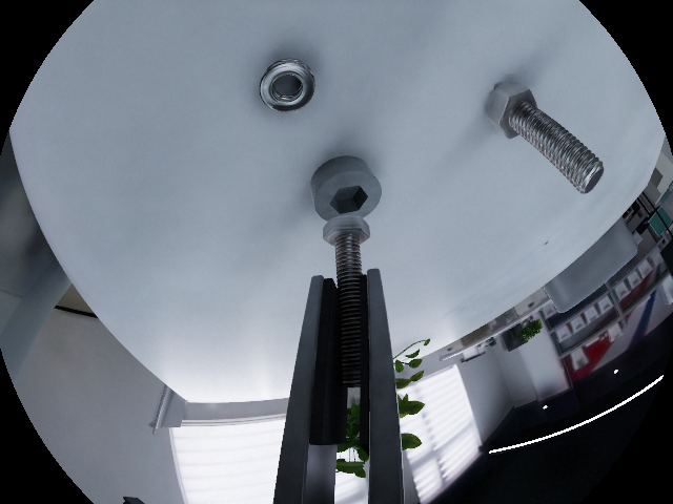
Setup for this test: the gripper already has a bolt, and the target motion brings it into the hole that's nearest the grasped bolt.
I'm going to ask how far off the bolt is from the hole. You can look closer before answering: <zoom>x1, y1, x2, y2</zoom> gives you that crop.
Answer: <zoom>200, 40, 540, 380</zoom>
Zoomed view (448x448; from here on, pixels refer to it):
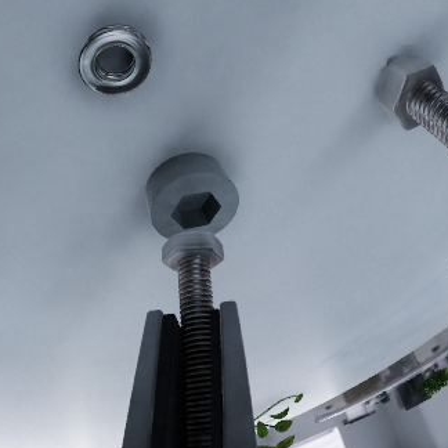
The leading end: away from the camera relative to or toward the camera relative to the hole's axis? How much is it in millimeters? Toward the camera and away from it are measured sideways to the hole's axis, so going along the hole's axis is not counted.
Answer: 9.5 mm toward
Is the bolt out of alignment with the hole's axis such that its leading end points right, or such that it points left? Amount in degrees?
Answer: 13° right
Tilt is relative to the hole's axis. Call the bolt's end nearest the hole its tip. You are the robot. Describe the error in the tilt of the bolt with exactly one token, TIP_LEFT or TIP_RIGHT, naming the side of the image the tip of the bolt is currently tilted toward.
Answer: TIP_RIGHT
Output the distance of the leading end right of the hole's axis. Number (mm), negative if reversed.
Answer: -5.3
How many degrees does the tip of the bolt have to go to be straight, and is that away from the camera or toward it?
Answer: 9°, away from the camera
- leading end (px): (192, 244)
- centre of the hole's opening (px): (196, 211)
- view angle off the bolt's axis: 61°
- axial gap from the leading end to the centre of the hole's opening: 22.4 mm
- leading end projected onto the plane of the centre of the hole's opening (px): (175, 198)
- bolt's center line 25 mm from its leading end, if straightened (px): (216, 315)
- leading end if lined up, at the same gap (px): (214, 256)
